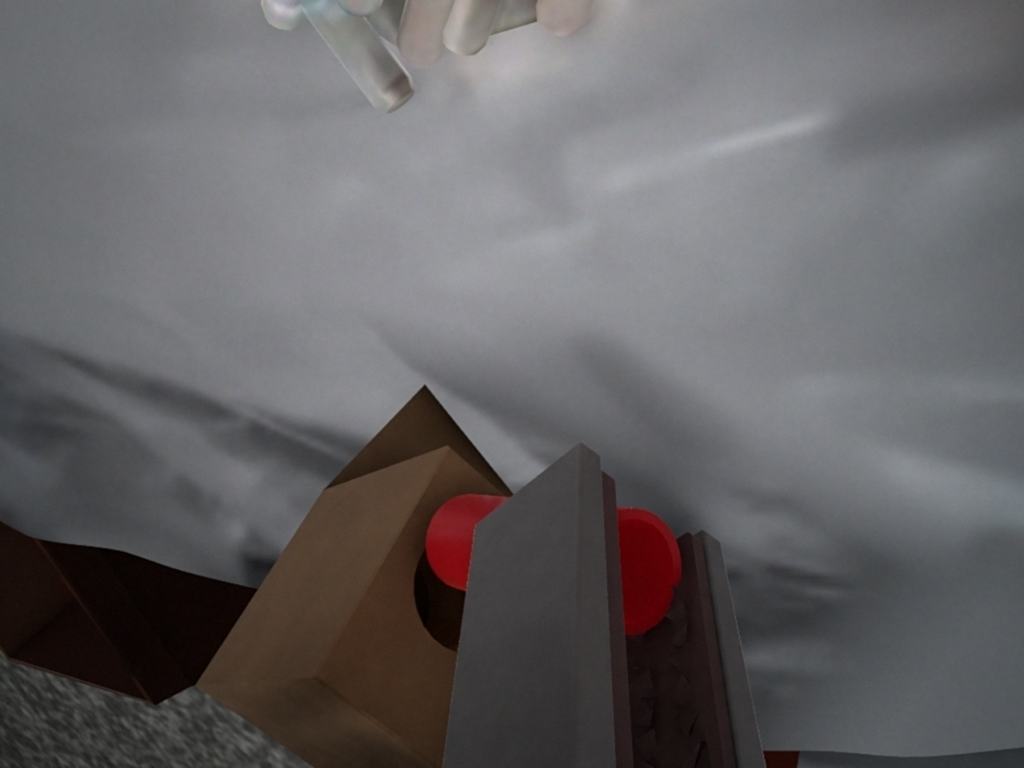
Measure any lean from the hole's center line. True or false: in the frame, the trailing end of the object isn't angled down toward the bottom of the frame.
False
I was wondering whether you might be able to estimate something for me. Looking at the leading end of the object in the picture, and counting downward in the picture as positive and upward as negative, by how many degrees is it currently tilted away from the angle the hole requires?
-10.9°
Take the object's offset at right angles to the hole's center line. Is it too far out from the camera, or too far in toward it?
Too far in toward the camera, 1.6 mm.
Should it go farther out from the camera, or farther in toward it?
Farther out from the camera, 1.6 mm.
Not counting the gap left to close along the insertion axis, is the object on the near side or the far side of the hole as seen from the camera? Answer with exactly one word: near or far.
near
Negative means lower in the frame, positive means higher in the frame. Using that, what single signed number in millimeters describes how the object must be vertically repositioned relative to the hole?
-7.6 mm
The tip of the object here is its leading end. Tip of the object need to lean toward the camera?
Yes
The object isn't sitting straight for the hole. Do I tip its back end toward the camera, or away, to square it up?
Away
